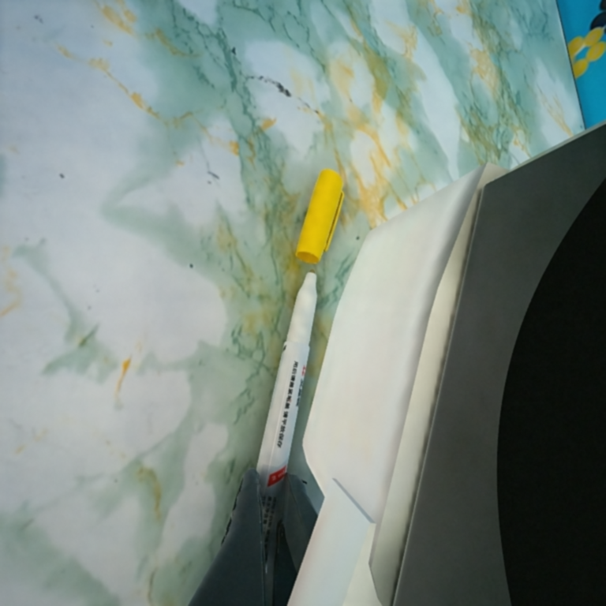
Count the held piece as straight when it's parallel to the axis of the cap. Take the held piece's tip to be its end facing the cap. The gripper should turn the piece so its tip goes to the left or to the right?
So the tip goes to the right.

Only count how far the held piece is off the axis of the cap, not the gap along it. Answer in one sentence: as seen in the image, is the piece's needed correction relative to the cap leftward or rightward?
Its needed correction is leftward.
